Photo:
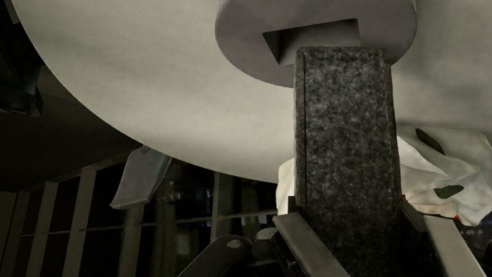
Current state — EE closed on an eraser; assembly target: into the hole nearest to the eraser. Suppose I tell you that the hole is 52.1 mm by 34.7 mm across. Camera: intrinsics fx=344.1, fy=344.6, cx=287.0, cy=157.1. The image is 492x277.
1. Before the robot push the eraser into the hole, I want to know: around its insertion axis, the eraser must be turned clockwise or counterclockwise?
Counterclockwise

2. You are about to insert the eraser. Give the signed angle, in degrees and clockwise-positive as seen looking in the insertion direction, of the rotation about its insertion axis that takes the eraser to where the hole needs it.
-16°

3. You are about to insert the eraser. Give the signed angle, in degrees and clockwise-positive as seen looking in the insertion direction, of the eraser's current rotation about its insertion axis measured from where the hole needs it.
+16°

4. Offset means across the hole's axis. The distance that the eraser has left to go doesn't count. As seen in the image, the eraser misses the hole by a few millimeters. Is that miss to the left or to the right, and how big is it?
To the right, 13.3 mm

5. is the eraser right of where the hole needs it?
yes
